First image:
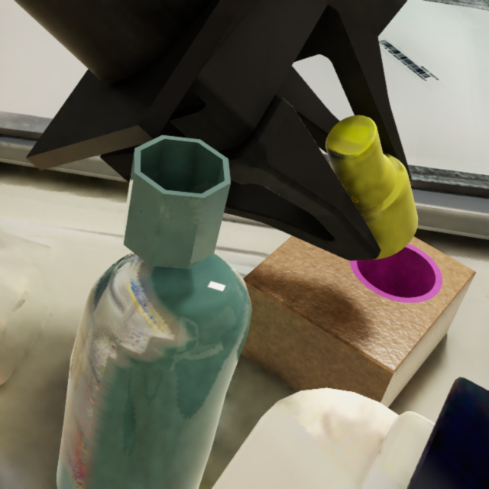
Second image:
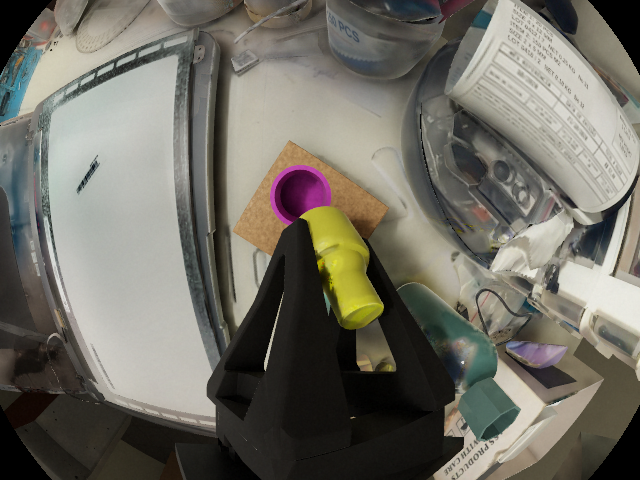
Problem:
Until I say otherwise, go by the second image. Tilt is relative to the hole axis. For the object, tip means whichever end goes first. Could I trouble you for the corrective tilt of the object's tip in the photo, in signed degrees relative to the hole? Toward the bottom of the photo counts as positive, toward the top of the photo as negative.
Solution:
+26°

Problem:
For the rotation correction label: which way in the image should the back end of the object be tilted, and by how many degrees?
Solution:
Left, 14°

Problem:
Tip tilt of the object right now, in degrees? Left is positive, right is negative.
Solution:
+14°

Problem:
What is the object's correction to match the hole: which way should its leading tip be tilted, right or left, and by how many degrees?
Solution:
Right, 14 degrees

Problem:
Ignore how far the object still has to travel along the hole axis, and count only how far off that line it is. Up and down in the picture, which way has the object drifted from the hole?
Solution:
Down

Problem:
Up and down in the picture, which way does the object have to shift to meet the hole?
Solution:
Up

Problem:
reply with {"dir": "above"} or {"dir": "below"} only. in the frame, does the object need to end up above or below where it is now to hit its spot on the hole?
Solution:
{"dir": "above"}

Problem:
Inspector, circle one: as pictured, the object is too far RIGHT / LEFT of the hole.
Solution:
Right
